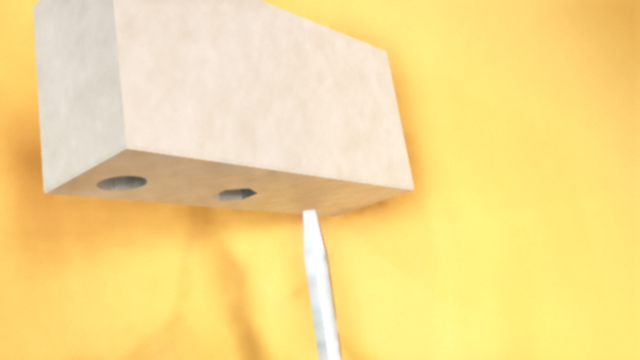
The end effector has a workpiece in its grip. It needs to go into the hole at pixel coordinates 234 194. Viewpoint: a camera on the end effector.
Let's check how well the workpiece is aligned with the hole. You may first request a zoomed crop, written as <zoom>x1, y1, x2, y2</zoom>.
<zoom>140, 40, 460, 360</zoom>
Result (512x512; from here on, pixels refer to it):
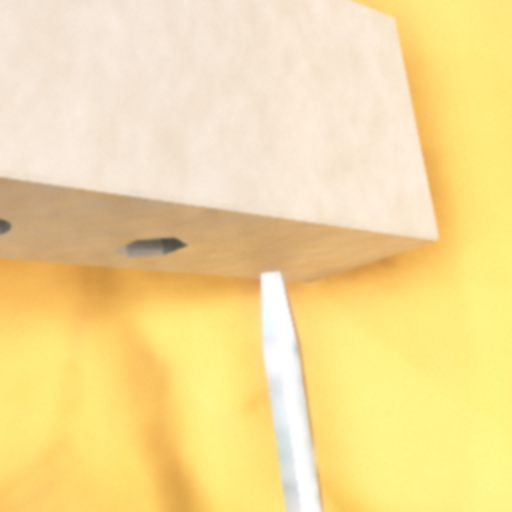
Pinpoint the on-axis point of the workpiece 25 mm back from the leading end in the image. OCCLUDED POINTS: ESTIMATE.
(304, 500)
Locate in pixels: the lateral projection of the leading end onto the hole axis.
(157, 297)
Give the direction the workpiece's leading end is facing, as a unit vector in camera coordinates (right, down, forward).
[-0.14, -0.99, 0.05]
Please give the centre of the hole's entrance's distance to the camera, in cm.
12.4 cm
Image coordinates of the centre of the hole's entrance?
(151, 247)
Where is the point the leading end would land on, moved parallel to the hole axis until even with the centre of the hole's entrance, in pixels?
(263, 221)
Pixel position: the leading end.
(271, 272)
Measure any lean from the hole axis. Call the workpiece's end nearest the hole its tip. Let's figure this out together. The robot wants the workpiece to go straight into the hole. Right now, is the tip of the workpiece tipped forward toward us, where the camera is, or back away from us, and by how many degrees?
Forward toward us, 12 degrees.
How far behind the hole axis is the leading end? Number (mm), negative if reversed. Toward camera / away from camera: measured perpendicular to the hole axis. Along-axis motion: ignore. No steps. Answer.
-4.2
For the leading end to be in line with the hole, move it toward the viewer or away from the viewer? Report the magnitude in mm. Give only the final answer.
Away, 4.2 mm
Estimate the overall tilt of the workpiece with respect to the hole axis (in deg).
12°
